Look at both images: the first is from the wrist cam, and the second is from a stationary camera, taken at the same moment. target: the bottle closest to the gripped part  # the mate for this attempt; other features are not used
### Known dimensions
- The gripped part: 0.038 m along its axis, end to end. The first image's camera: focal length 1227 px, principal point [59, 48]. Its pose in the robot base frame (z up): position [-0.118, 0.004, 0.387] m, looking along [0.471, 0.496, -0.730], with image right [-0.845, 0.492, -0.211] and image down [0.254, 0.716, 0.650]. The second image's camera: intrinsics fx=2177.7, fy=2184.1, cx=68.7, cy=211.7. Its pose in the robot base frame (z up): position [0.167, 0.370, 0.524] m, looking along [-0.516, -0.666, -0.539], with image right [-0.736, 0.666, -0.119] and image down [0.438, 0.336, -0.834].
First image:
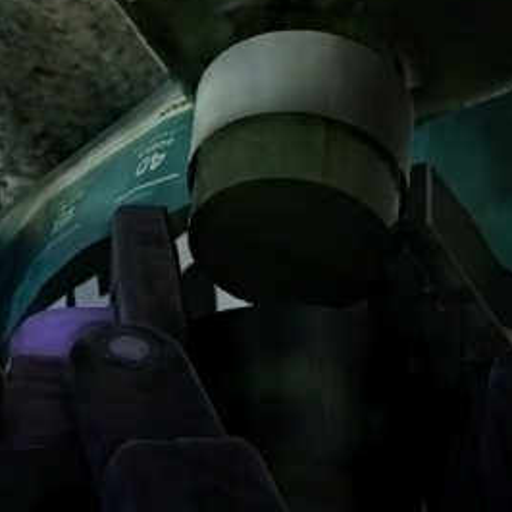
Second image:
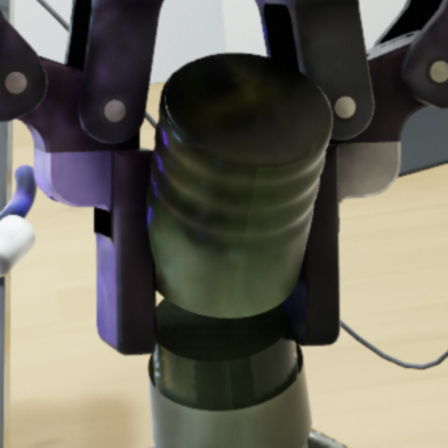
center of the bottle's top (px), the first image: [289, 249]
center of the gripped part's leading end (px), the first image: [280, 354]
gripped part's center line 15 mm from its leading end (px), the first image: [287, 477]
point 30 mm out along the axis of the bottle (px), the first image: [269, 451]
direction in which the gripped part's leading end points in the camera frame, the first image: [0.05, -0.81, 0.58]
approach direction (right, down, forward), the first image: [0.21, -0.65, 0.73]
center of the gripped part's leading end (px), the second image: [218, 258]
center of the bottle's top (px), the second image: [220, 318]
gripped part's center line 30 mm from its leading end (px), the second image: [241, 138]
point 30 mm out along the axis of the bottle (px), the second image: [207, 186]
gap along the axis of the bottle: 15.2 mm
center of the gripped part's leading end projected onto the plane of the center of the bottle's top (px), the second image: [225, 324]
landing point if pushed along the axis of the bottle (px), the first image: [289, 259]
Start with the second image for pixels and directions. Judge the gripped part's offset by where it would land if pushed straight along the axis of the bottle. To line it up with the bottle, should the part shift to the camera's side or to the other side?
the other side
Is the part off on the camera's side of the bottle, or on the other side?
the camera's side
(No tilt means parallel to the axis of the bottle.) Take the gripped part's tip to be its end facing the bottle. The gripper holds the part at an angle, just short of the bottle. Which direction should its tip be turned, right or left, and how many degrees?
Right, 12 degrees
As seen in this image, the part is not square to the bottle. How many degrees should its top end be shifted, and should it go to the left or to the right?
12 degrees, to the left
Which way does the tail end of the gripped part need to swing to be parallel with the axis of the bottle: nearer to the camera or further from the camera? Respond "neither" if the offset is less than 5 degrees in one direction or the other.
further
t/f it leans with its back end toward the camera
true
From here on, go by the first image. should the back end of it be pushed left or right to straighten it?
left
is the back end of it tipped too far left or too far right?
right
